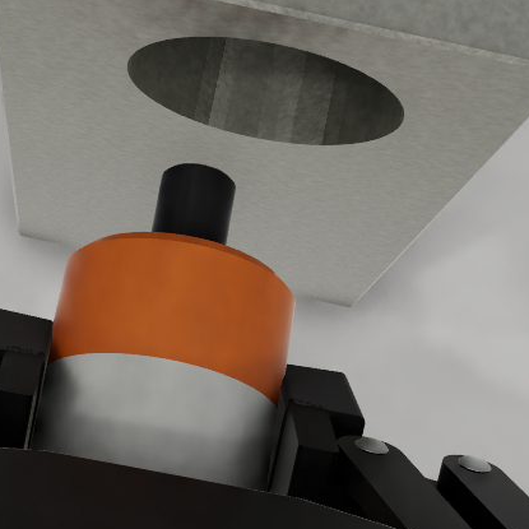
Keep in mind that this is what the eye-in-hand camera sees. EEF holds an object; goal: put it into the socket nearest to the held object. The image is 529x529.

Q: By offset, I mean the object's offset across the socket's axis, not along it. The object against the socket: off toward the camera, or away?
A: away

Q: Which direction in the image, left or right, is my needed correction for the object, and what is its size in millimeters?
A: Right, 5.4 mm

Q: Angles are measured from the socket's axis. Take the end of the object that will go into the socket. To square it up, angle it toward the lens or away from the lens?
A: Toward the lens

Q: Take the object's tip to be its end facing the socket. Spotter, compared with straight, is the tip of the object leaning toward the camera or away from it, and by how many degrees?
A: Away from the camera, 10°

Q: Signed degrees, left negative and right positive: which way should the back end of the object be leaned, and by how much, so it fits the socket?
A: -2°

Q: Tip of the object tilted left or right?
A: Left

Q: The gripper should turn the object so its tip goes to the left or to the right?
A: So the tip goes to the right.
